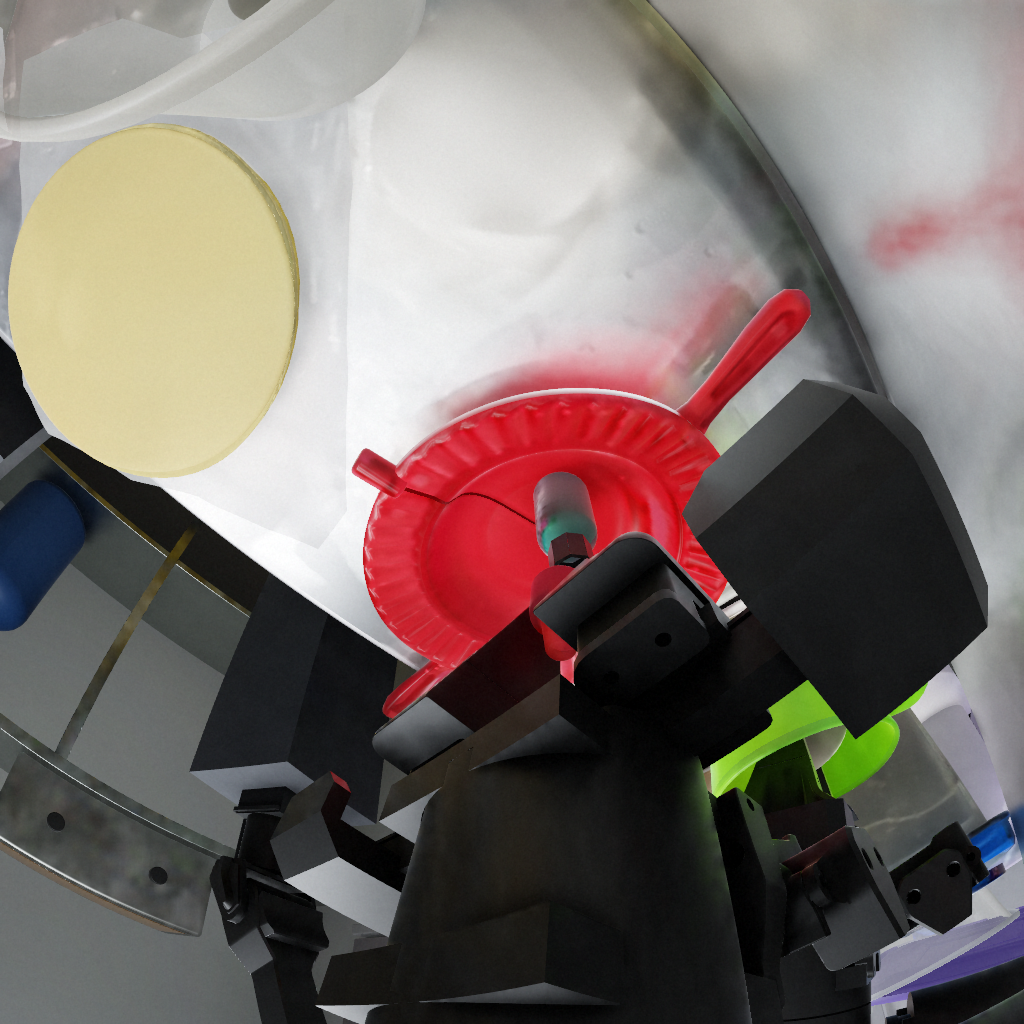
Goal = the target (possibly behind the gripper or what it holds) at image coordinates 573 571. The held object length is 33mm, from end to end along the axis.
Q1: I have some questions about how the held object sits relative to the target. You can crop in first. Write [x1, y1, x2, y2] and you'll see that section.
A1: [470, 510, 670, 710]
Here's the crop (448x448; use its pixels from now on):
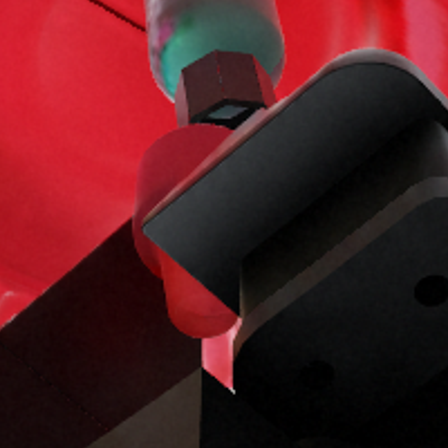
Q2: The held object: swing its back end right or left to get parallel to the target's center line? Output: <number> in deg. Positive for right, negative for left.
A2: 3
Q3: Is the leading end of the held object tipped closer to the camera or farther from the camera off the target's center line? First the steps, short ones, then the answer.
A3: Leading end at [205, 178]
30 mm back along its center line: [210, 296]
If it were straight, that would be at [229, 325]
The difference has a component of 27.8 px closer to the camera
At about 4.7 px/mm, that's 27.8 / 4.7 = 5.9 mm
Its back end leans asin(5.9 / 30) = 11° that way, so its leading end points farther from the camera
So: farther
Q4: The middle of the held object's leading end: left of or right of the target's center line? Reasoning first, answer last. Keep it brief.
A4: Leading end at [205, 178], target at [232, 138]
Gap along the axis ≈ 9.7 mm
Pushed straight on, it lands at [198, 138]
Its miss has a component of 33.5 px left
Scale that way ≈ 6.14 px/mm
Offset = 33.5 / 6.14 = 5.5 mm
So: left
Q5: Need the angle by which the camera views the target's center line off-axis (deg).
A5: 42°
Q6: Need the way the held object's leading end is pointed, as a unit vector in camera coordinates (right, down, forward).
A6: [0.06, -0.40, 0.91]
